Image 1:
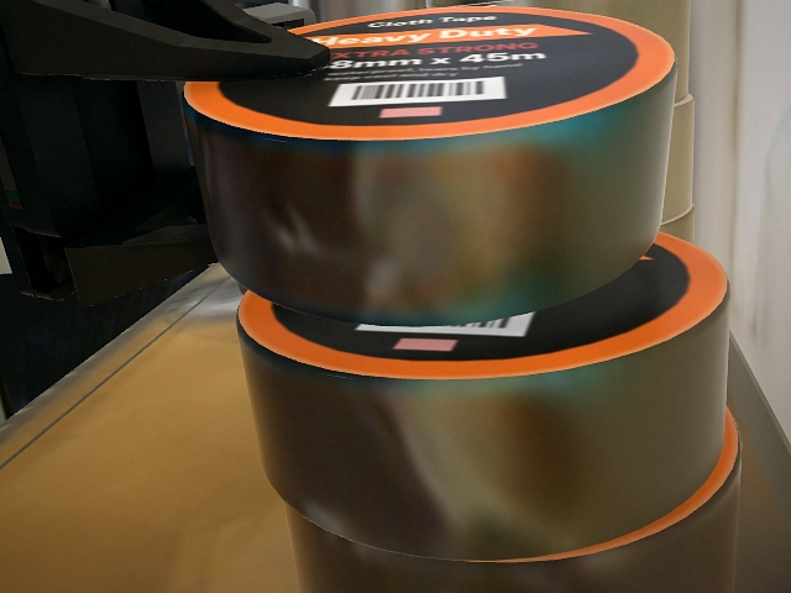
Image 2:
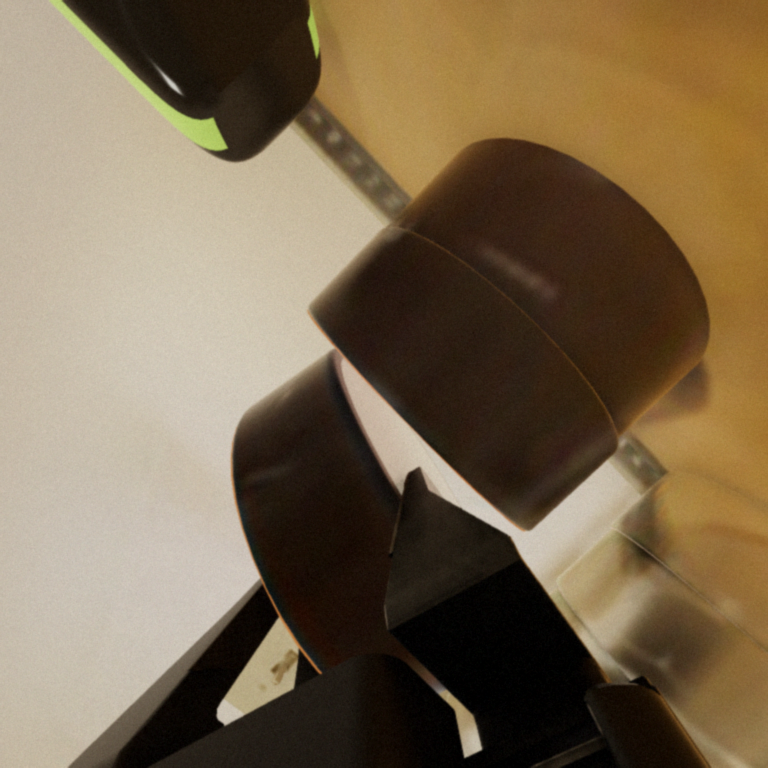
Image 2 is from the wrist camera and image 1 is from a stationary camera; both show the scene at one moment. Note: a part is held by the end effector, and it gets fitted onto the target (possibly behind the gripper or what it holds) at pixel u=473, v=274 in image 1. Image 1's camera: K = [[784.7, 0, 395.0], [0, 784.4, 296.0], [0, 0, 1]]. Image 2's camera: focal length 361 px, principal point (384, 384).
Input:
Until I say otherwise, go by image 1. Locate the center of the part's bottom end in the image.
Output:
(431, 208)
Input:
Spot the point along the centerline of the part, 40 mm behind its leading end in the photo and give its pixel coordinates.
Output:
(423, 75)
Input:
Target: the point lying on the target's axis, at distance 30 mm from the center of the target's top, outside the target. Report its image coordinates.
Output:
(466, 168)
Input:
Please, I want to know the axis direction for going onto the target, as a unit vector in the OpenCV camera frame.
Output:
[0.10, 0.94, 0.33]
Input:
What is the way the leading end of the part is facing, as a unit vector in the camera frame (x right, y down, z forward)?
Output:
[0.08, 0.86, 0.51]
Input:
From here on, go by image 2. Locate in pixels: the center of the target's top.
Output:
(413, 412)
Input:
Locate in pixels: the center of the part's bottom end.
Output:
(423, 474)
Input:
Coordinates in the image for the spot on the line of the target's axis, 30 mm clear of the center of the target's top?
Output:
(367, 457)
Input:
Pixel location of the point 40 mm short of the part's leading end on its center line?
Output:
(348, 522)
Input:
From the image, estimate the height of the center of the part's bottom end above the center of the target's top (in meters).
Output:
0.0149 m
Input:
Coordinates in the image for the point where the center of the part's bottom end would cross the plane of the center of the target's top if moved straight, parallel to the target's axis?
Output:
(448, 450)
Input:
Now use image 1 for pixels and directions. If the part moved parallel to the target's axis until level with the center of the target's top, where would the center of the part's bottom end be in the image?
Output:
(435, 255)
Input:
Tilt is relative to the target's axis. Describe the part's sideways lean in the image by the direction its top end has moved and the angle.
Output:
Right, 1.6°
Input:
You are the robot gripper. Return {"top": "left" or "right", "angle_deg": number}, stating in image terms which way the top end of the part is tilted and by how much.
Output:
{"top": "right", "angle_deg": 1.6}
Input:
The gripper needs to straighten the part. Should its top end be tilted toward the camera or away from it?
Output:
away
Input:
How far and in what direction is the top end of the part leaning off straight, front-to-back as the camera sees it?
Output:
11.0° toward the camera
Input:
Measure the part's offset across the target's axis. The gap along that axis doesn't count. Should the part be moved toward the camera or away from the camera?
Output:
toward the camera
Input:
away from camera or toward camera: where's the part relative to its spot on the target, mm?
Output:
away from camera, 21.4 mm
